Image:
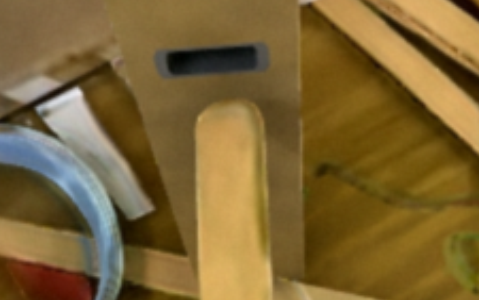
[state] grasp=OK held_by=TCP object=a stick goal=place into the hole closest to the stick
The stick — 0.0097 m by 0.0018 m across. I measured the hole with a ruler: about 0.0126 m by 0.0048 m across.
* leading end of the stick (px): (228, 100)
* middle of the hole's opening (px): (212, 60)
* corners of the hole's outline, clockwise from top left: (163, 52), (256, 45), (259, 69), (169, 75)
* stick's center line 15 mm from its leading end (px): (232, 196)
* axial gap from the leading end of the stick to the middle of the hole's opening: 3.5 mm
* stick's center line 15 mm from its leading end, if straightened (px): (231, 196)
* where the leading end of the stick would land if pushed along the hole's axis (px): (228, 79)
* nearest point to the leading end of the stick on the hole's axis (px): (212, 82)

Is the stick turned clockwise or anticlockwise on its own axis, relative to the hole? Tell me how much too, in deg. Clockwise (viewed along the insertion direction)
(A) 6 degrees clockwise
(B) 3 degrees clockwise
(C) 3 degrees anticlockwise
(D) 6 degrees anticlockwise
D

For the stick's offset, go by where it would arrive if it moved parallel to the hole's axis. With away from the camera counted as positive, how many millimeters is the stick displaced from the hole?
3.9 mm

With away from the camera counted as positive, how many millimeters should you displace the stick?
-3.9 mm
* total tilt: 0 degrees
